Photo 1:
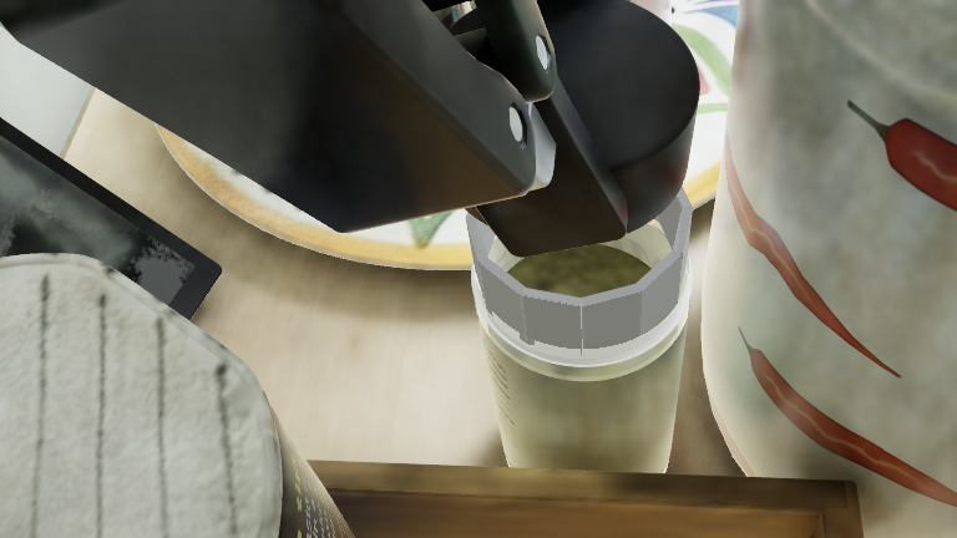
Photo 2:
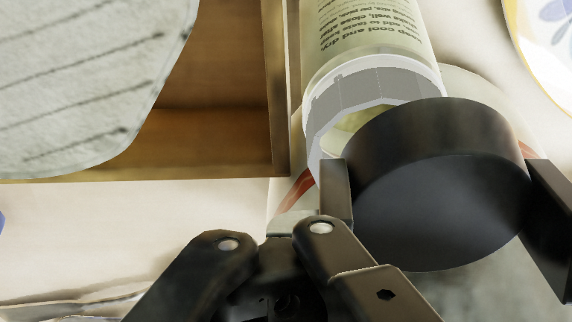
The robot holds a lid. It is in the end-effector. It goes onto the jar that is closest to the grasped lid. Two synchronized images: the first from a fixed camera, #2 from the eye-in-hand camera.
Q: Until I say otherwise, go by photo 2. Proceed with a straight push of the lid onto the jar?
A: No. Tilt the lid's back end 4° to the near side, pivoting on its leading end. Shift the lid 11.3 mm left and 1.1 mm to the far side. Then guide it straight on.
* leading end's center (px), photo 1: [559, 146]
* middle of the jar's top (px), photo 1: [578, 211]
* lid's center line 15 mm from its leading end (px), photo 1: [561, 90]
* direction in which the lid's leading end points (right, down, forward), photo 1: [0.04, 0.59, 0.81]
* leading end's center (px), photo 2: [424, 164]
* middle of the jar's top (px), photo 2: [382, 159]
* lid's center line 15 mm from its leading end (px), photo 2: [435, 205]
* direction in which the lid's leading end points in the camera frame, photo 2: [-0.02, -0.71, 0.70]
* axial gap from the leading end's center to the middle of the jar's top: 6.9 mm
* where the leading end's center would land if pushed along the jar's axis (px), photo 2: [420, 148]
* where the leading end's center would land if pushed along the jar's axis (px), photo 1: [561, 169]
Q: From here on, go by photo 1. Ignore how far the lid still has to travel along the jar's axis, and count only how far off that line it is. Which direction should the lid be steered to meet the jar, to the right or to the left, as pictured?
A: It should be steered to the right.
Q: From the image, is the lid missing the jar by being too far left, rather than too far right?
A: Yes
